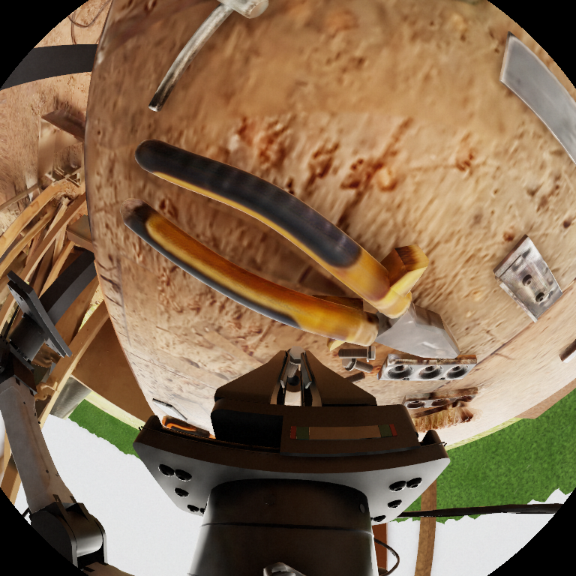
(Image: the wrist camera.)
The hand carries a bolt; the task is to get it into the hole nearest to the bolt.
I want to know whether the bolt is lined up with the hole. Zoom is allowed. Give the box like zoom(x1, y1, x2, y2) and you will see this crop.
zoom(240, 310, 340, 410)
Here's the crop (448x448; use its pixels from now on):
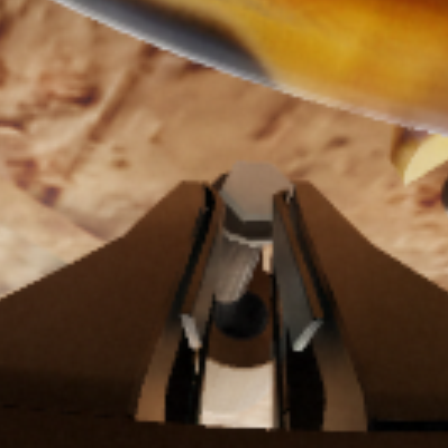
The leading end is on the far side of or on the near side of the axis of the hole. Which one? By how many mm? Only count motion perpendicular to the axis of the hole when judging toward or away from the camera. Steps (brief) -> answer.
Leading end at x=223, y=286, hole at x=240, y=314
Gap along the axis ≈ 3.3 mm
Pushed straight in, it lands at x=220, y=295
Its miss has a component of 11.6 px to the far side
Scale that way ≈ 5.5 px/mm
Offset = 11.6 / 5.5 = 2.1 mm
So: Far side, 2.1 mm
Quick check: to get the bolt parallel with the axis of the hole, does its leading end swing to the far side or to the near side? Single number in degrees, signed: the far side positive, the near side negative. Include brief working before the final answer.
If it were straight, the bolt would be seen about 27° from end-on
It's seen about 35° from end-on
Its tail end leans 35 - 27 = 8° to the far side, so its leading end points to the near side
So: 8
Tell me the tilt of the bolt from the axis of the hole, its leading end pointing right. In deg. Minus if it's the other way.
0
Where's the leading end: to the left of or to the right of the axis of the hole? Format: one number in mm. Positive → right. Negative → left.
-4.0
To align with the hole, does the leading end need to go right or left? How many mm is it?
Right, 4.0 mm
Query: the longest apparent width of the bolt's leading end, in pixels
44 px
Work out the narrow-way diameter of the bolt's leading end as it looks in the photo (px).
34 px
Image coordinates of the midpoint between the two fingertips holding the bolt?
x=249, y=229
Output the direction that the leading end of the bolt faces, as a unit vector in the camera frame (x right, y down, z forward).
[-0.19, 0.80, 0.57]
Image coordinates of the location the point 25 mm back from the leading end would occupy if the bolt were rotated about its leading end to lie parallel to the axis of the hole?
x=249, y=208
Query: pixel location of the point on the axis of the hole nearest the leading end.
x=243, y=305
